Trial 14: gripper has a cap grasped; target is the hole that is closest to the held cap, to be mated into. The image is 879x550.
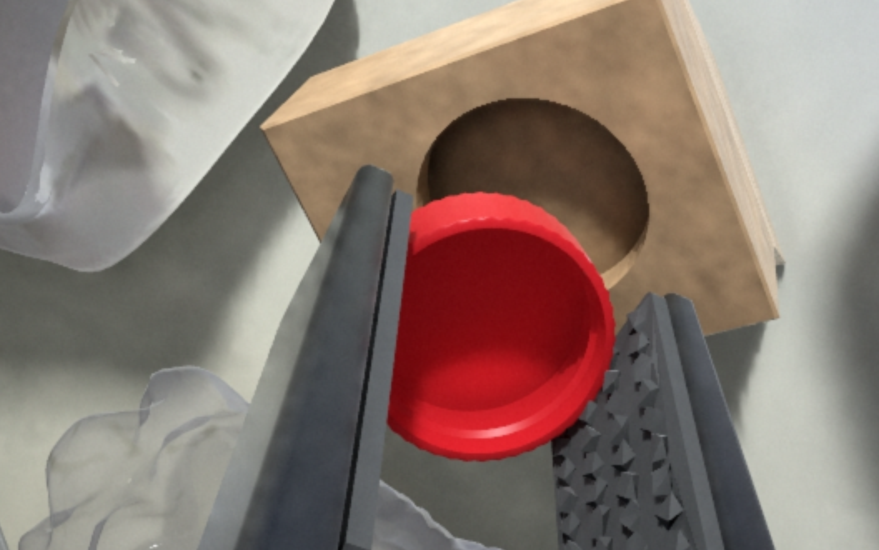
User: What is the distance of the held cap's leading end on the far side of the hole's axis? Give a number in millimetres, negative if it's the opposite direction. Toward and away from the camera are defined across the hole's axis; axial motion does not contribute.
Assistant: -1.4

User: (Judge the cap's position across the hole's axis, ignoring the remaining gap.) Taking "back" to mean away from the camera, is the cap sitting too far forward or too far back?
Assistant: too far forward

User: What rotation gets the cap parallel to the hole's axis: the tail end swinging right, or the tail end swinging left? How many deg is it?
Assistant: left, 15°

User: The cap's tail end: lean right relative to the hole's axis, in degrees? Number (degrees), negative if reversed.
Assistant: 15

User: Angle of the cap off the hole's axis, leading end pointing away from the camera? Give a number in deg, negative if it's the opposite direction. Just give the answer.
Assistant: 16

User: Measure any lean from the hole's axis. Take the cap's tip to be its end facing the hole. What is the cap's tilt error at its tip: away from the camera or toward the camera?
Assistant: The tip is off by 16° away from the camera.

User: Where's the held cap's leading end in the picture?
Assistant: [475, 306]

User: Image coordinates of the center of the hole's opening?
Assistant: [530, 208]

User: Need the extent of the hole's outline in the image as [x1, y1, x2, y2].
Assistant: [417, 98, 649, 309]

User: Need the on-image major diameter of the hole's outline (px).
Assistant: 235 px

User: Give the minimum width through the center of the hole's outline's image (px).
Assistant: 206 px

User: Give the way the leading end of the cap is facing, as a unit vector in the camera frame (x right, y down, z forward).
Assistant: [-0.14, -0.24, 0.96]

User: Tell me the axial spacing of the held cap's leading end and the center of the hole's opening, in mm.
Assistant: 31.7 mm

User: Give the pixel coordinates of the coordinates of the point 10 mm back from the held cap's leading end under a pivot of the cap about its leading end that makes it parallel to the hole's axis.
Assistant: [457, 351]

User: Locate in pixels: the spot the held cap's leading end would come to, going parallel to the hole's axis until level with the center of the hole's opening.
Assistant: [518, 195]
